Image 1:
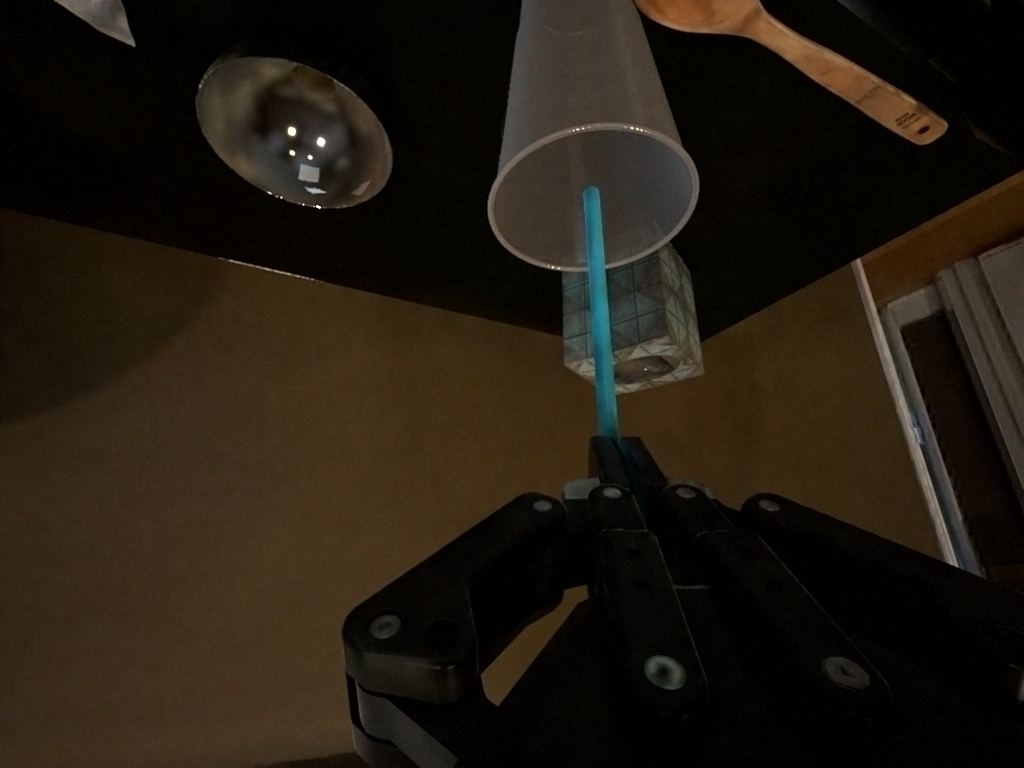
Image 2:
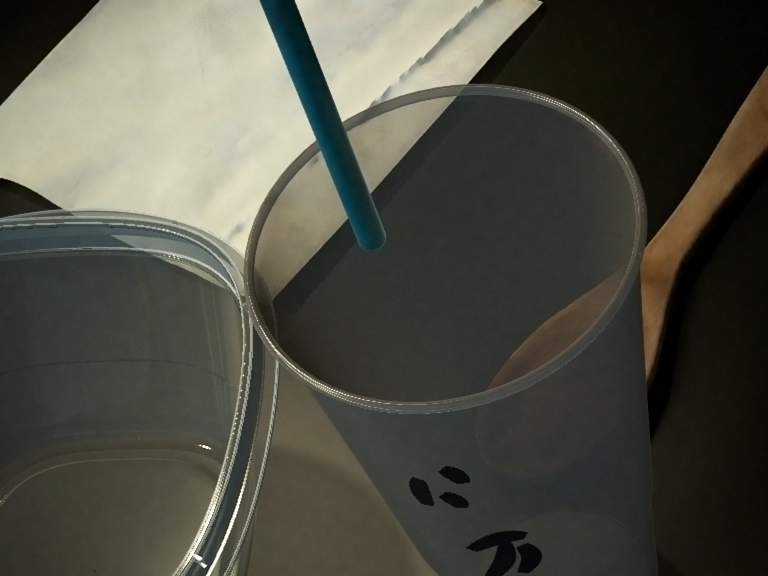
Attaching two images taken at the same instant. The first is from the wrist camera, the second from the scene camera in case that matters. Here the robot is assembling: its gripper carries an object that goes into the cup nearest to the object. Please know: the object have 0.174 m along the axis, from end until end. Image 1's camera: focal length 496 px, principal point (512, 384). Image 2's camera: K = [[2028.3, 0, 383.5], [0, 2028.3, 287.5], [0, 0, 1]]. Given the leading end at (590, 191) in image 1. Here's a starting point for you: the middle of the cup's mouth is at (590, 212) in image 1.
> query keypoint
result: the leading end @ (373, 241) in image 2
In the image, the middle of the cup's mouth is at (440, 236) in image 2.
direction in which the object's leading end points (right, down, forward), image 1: [0.00, -0.93, 0.38]
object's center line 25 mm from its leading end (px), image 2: (346, 174)

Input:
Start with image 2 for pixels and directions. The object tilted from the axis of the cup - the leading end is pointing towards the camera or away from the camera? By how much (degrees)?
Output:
0°
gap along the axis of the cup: 1.4 mm
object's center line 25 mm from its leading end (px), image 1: (594, 236)

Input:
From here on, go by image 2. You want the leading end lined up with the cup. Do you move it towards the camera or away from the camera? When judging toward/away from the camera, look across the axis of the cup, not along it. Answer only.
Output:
towards

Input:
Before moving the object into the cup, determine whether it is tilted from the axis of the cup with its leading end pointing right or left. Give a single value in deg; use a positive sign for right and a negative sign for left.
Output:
0

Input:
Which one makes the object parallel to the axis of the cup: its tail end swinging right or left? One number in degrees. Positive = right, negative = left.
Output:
0
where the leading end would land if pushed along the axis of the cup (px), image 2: (374, 245)
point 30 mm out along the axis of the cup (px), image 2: (412, 154)
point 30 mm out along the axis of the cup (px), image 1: (594, 266)
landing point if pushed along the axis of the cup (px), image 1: (590, 188)
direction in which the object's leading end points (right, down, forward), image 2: [0.24, 0.59, 0.77]

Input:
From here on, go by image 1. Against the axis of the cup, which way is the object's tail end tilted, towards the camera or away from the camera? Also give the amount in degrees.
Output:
0°
